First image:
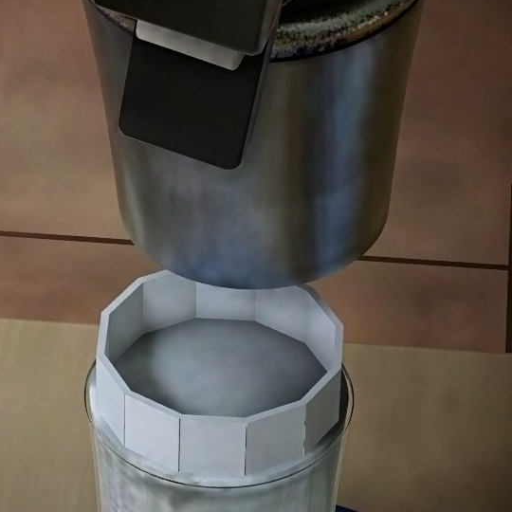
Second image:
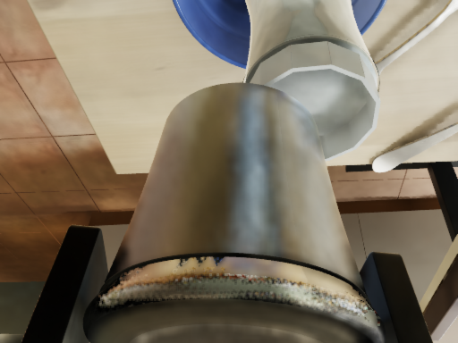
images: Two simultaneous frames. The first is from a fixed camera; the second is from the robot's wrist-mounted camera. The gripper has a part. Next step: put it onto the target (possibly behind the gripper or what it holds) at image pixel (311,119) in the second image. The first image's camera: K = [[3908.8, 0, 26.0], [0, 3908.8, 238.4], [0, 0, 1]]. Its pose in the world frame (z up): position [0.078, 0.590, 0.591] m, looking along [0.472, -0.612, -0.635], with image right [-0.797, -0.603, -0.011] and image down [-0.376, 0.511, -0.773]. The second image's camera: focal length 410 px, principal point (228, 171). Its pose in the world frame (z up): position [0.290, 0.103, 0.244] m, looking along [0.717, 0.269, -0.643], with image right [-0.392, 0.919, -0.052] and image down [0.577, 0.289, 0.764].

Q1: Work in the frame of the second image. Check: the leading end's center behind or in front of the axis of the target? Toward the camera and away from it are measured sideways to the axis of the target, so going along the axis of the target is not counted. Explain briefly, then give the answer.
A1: The second image: leading end at (240, 142), target at (311, 119)
The first image: leading end at (253, 203), target at (220, 340)
Let g be the gap along the axis, d the offset away from the second image's camera, and s the offset to the right in the second image
s ≈ -23.0 mm
In the second image it looks 4.1 mm out along the axis: 0.68 g + 0.72 d + 0.09 s = 4.1
In the first image it looks 5.2 mm across the axis (right is positive): -1.0 d - 0.07 s = 5.2
Solving: g = 12.9 mm, d = -3.6 mm
Answer: In front

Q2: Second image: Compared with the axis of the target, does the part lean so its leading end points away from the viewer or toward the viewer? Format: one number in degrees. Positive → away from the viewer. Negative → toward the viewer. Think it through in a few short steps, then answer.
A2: Leading end at (240, 142)
50 mm back along its center line: (234, 298)
If it were straight, that would be at (233, 296)
The difference has a component of 2.4 px away from the viewer
At about 1.8 px/mm, that's 2.4 / 1.8 = 1.3 mm
Its rear end leans asin(1.3 / 50) = 1° that way, so its leading end points toward the viewer
Answer: -1
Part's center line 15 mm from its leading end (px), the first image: (253, 136)
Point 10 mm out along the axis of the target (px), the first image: (221, 296)
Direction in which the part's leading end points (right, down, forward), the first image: [0.04, 0.77, 0.63]
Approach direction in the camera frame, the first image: [0.01, 0.77, 0.63]
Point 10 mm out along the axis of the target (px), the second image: (314, 141)
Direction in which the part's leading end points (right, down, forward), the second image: [0.05, -0.78, 0.62]
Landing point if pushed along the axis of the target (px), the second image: (241, 115)
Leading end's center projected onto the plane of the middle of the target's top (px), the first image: (251, 258)

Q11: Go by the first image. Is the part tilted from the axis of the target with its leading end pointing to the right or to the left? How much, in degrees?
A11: Right, 2°
